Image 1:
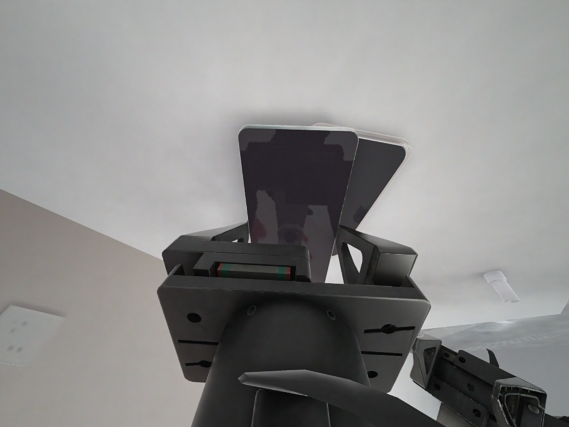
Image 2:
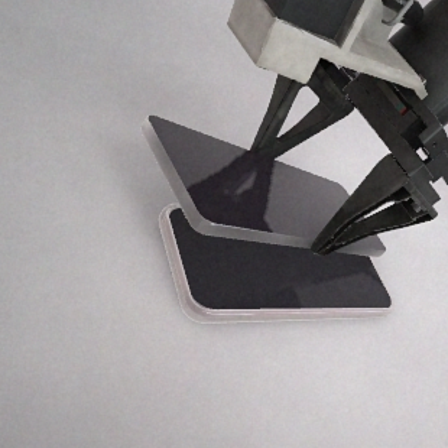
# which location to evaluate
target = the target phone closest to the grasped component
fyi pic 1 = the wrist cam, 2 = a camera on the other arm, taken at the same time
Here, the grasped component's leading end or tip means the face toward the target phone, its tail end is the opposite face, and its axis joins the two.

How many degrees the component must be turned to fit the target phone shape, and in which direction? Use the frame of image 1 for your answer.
9° clockwise

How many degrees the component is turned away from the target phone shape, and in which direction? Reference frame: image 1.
9° counterclockwise

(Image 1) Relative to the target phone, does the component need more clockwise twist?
Yes.

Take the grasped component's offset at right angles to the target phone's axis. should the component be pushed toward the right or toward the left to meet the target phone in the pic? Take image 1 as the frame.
toward the right

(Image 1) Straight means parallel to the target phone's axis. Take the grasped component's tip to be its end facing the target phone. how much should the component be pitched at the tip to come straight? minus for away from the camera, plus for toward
+10°
